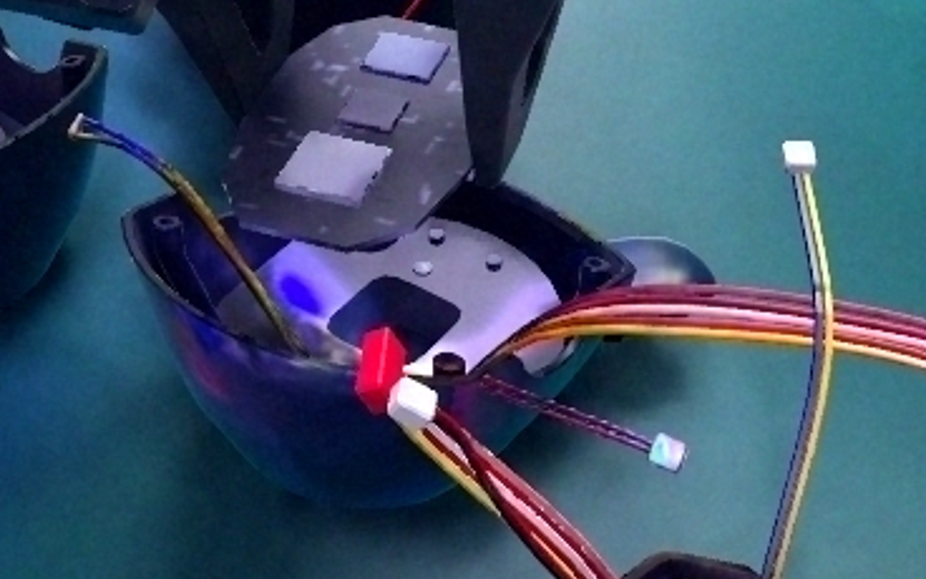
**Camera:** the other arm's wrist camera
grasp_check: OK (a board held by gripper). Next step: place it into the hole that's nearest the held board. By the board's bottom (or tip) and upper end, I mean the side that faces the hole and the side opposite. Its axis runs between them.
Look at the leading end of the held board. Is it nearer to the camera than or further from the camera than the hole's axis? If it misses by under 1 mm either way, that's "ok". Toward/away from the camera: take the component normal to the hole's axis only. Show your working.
Bottom at (369, 235), hole at (394, 319)
Gap along the axis ≈ 27.7 mm
Pushed straight in, it lands at (373, 348)
Its miss has a component of 28.7 px nearer to the camera
Scale that way ≈ 3.57 px/mm
Offset = 28.7 / 3.57 = 8.0 mm
Answer: Nearer
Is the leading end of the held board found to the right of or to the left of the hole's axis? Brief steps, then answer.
Bottom at (369, 235), hole at (394, 319)
Gap along the axis ≈ 27.7 mm
Pushed straight in, it lands at (373, 348)
Its miss has a component of 21.7 px to the left
Scale that way ≈ 5.25 px/mm
Offset = 21.7 / 5.25 = 4.1 mm
Answer: Left
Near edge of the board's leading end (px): (370, 257)
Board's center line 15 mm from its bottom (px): (368, 168)
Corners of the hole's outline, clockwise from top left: (317, 328), (382, 269), (470, 310), (406, 372)
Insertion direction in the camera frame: [0.01, 0.80, 0.60]
